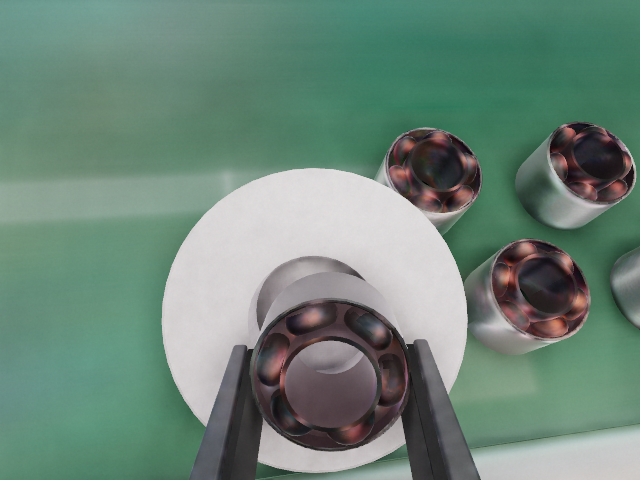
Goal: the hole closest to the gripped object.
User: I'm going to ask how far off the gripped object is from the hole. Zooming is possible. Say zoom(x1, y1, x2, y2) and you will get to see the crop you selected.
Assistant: zoom(160, 170, 460, 470)
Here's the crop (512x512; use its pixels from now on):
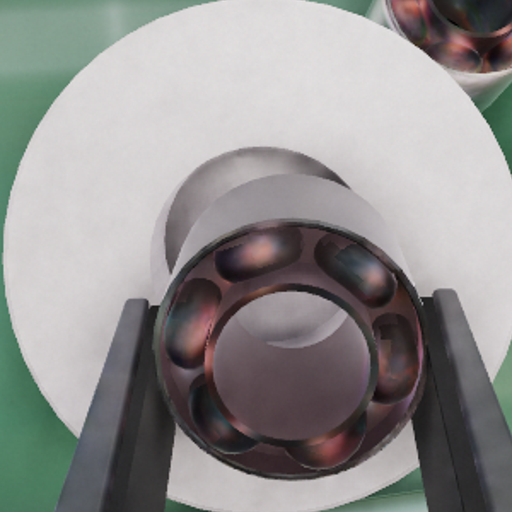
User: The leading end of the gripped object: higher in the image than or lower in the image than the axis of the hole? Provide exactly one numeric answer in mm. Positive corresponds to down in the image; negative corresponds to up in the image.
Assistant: 4.1
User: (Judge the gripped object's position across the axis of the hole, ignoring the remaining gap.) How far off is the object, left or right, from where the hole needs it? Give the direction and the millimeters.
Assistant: 5.7 mm right
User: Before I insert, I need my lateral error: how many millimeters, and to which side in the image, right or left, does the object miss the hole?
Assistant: 5.7 mm, right
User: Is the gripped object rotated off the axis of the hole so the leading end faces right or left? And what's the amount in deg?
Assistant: 0 deg
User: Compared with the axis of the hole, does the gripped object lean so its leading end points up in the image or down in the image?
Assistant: Up
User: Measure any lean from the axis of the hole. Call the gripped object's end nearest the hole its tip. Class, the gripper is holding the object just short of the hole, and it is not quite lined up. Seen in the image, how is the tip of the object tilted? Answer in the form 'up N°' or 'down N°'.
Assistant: up 8°
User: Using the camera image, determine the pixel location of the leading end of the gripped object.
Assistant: x=290, y=285
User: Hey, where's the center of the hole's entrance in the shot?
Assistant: x=262, y=259
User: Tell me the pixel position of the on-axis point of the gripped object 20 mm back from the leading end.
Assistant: x=291, y=324
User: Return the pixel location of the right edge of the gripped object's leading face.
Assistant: x=406, y=285
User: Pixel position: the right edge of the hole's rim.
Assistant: x=376, y=259
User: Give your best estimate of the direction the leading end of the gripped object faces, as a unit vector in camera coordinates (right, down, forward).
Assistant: [0.02, -0.16, 0.99]
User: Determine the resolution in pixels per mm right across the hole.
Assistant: 4.9
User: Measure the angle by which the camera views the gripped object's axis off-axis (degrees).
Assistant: 20 deg
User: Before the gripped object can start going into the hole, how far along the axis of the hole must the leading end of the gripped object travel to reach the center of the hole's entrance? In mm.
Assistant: Unclear from nearly end-on: about 0 to 14 mm. A look from the side would settle it.
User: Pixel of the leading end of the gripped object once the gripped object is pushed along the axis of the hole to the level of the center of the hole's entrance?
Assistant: x=290, y=279
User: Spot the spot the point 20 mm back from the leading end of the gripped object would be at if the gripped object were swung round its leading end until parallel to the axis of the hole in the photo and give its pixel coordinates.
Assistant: x=291, y=309
